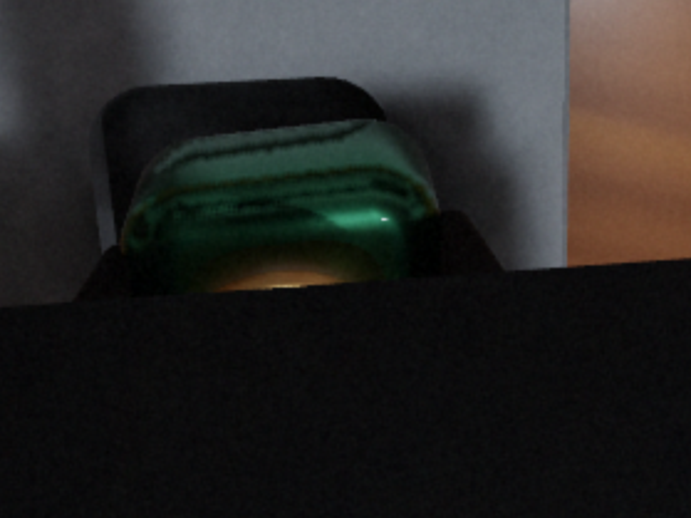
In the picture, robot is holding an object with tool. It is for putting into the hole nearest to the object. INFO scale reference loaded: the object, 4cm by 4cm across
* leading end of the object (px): (294, 256)
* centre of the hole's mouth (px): (246, 222)
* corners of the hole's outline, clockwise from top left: (80, 89), (387, 73), (398, 343), (115, 360)
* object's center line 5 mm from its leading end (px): (294, 271)
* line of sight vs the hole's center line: 23°
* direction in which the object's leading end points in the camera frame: [-0.07, -0.37, 0.93]
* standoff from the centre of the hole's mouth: 2.3 mm
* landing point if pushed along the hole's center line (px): (294, 250)
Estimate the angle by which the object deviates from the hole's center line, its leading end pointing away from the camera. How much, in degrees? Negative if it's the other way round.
0
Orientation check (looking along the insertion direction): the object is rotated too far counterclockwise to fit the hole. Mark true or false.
True
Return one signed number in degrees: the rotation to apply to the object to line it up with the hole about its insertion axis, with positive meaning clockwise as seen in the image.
4
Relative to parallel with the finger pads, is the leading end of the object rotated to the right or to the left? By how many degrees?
0°
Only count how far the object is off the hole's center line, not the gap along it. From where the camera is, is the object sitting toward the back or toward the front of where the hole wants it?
back
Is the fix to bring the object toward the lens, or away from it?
Toward the lens, 3.8 mm.
